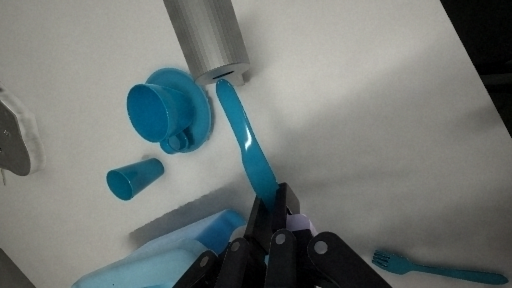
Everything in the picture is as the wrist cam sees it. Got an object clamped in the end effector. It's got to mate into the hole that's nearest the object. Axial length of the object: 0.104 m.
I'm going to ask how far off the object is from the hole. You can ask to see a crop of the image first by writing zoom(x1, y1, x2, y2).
zoom(160, 60, 260, 160)
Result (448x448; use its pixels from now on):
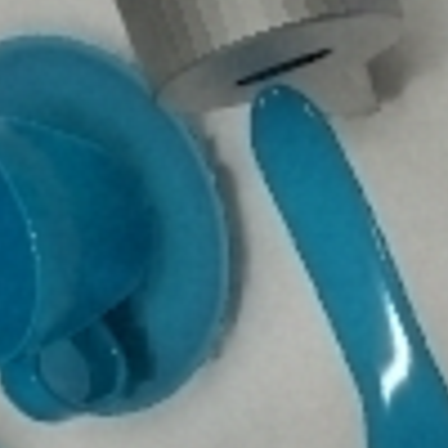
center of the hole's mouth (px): [283, 68]
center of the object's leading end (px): [268, 88]
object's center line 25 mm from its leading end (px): [343, 256]
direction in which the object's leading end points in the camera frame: [-0.40, -0.91, -0.11]
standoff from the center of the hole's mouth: 2 mm
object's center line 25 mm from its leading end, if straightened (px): [329, 262]
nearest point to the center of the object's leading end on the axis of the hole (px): [288, 82]
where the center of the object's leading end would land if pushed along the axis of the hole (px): [263, 74]
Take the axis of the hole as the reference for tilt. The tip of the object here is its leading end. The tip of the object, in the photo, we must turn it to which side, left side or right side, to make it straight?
right
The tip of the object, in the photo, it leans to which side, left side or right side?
left
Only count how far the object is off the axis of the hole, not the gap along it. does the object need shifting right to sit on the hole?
yes
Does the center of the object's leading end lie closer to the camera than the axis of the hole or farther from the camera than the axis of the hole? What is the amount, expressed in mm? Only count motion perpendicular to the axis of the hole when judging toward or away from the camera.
Unclear from this view: somewhere between 10 mm closer and 2 mm farther. A closer look or another angle would help.
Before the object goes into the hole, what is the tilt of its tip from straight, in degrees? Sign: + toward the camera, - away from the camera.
-6°
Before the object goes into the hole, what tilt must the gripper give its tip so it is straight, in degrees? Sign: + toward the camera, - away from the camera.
+6°
